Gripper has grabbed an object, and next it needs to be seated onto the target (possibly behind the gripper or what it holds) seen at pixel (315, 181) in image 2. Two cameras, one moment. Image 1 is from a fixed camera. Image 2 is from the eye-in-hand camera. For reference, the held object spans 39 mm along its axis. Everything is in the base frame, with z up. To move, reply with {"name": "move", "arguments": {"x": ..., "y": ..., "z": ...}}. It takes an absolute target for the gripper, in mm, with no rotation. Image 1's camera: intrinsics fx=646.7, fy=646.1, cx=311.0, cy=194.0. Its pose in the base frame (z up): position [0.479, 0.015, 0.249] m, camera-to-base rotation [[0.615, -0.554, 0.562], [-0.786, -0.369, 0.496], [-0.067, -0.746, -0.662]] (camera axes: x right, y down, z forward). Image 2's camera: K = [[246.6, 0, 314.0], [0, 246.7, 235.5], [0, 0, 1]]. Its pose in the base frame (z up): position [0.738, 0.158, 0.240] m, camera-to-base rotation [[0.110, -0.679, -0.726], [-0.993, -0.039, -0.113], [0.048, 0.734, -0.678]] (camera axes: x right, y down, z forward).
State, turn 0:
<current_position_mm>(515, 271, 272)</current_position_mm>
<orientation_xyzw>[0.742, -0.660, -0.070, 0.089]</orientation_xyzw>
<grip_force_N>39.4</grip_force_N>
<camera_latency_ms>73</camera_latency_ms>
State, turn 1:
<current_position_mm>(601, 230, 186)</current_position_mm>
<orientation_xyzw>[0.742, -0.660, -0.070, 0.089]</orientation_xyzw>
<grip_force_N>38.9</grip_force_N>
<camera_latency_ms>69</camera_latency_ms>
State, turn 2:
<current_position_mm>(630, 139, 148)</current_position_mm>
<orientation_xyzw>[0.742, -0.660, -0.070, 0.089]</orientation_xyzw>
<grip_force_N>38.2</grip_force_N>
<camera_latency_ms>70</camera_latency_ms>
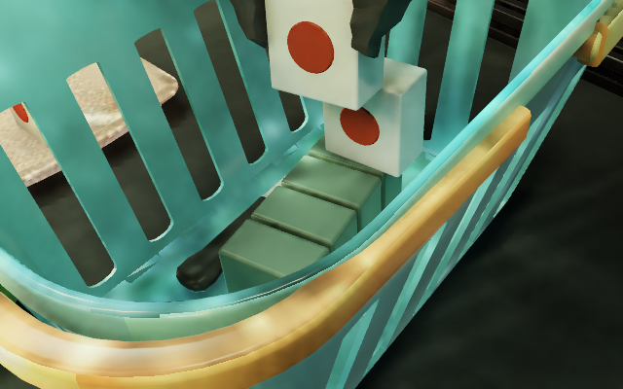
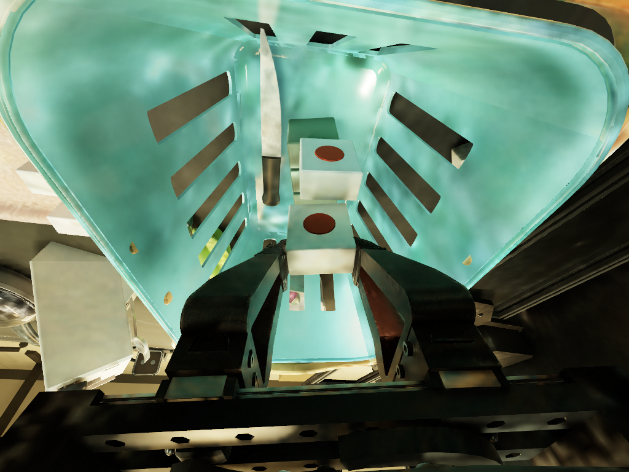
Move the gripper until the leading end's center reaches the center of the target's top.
{"name": "move", "arguments": {"x": 628, "y": 138, "z": 107}}
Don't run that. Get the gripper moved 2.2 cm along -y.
{"name": "move", "arguments": {"x": 630, "y": 117, "z": 148}}
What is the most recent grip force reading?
38.2 N
